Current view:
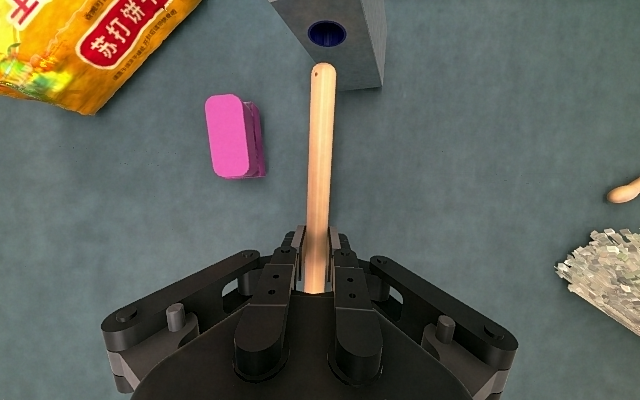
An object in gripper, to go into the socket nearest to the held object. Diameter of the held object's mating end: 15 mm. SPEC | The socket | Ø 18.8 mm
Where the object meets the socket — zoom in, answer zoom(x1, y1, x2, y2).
zoom(250, 0, 420, 170)
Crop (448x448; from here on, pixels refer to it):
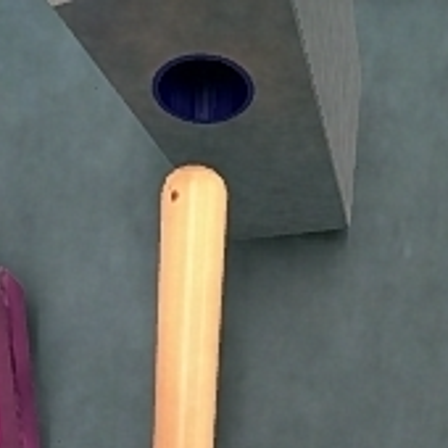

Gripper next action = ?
Swing the object's rear end 7 degrees toward the viewer, pivoting on its leading end. Shift the object 9.0 mm toward the viewer. Then slide it straight in.
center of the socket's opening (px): (202, 91)
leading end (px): (195, 169)
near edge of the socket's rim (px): (204, 59)
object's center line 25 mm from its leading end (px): (190, 286)
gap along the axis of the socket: 10.9 mm
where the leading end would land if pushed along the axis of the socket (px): (198, 118)
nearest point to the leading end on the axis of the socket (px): (200, 147)
